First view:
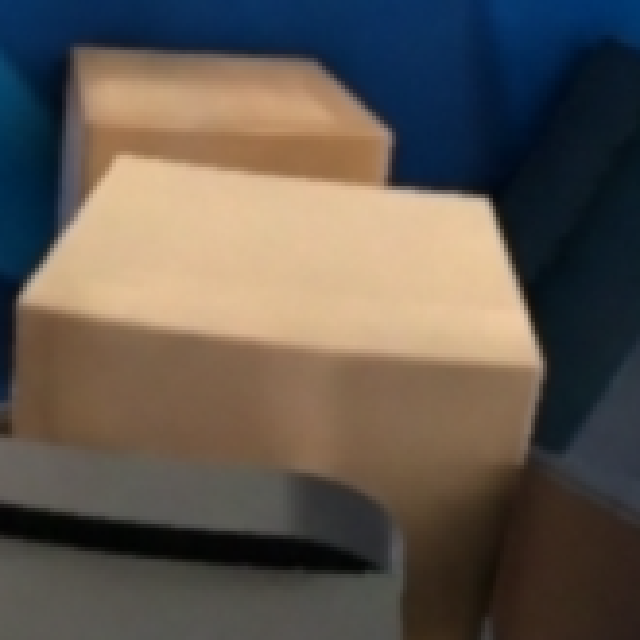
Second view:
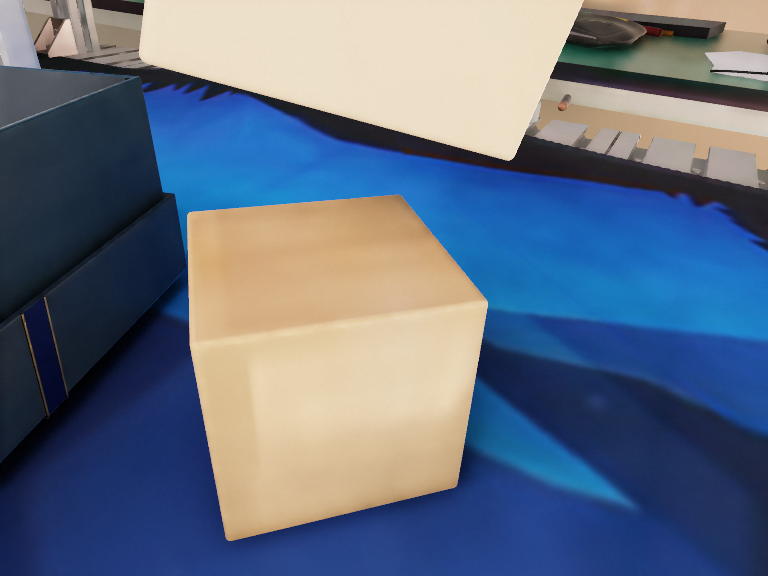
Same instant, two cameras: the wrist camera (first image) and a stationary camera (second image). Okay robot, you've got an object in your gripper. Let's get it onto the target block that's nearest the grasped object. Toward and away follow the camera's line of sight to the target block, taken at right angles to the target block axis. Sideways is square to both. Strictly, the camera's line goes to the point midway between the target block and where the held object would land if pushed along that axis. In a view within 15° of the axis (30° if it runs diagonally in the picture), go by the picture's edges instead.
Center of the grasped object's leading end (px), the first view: (282, 345)
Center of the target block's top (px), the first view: (229, 267)
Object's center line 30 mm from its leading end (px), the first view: (269, 435)
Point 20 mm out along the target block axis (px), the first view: (250, 311)
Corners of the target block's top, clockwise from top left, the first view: (85, 119), (394, 131), (358, 391), (68, 392)
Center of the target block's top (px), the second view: (320, 250)
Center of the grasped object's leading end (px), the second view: (315, 75)
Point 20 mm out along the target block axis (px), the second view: (318, 169)
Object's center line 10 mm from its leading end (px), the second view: (329, 20)
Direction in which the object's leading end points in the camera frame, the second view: [-0.32, 0.84, 0.44]
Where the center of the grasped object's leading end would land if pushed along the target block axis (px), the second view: (320, 258)
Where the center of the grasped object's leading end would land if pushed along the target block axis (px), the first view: (235, 251)

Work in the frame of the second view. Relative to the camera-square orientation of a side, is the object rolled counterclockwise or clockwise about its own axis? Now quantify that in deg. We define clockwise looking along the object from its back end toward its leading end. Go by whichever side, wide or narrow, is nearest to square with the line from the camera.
Counterclockwise, 13 degrees

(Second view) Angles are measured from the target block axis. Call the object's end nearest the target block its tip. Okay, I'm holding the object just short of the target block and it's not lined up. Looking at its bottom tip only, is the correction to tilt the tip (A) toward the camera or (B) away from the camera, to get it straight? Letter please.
B

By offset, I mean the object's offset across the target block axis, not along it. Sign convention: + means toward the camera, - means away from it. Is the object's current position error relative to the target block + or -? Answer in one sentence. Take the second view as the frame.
The error is +.

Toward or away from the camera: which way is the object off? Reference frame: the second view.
Toward the camera

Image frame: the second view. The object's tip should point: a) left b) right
b

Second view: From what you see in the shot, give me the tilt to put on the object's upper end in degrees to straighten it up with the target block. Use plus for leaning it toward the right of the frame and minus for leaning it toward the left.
-17°

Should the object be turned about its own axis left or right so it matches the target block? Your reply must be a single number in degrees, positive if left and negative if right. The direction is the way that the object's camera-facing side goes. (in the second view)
-1
